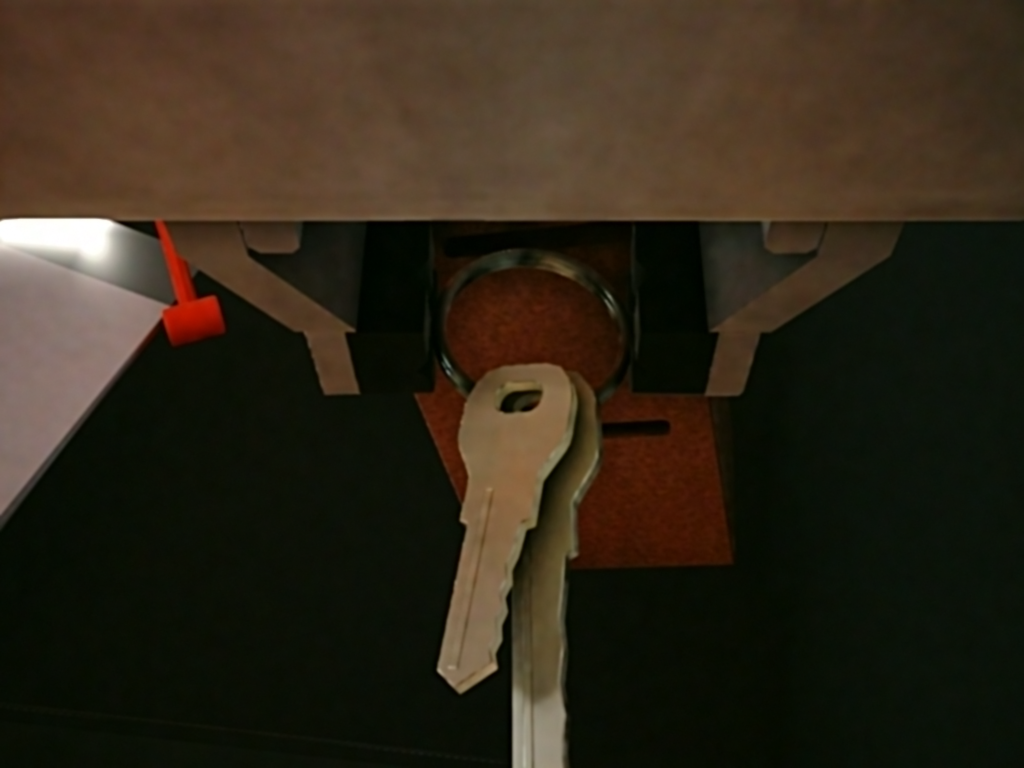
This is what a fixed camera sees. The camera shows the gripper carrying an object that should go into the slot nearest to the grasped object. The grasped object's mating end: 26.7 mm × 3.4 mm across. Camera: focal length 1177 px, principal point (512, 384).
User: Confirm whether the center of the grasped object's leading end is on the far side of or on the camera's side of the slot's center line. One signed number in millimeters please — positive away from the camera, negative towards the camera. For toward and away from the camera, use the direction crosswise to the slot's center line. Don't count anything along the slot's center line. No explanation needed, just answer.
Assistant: 0.0

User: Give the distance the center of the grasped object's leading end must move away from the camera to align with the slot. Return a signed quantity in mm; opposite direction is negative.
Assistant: 0.0

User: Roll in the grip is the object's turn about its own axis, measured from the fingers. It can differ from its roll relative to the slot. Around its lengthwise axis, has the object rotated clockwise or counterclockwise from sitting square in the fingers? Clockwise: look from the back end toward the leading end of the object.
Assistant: clockwise

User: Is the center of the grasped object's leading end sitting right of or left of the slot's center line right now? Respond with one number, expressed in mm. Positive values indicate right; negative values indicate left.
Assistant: 0.5

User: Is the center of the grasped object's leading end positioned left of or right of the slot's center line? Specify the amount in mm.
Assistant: 0.5 mm right

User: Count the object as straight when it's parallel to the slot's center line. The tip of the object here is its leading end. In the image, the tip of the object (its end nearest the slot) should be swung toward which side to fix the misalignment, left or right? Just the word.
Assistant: right

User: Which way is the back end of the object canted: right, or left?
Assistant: It's canted right.

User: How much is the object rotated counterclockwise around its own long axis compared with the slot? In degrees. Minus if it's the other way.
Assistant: -20.5

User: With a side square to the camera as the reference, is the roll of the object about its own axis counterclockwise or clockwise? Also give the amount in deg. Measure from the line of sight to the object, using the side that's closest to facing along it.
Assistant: 6.0° clockwise

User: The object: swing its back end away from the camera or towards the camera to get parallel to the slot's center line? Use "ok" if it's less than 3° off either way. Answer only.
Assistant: towards

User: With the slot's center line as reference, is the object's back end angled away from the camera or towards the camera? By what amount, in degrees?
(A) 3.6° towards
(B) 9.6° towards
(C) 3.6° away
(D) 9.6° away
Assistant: D
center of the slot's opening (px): (535, 239)
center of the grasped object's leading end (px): (537, 253)
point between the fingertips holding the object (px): (532, 356)
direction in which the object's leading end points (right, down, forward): [0.06, -0.85, 0.52]
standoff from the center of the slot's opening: 2.7 mm
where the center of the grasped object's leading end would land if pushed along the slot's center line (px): (539, 240)
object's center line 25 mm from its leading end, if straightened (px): (518, 388)
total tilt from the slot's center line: 10.3°
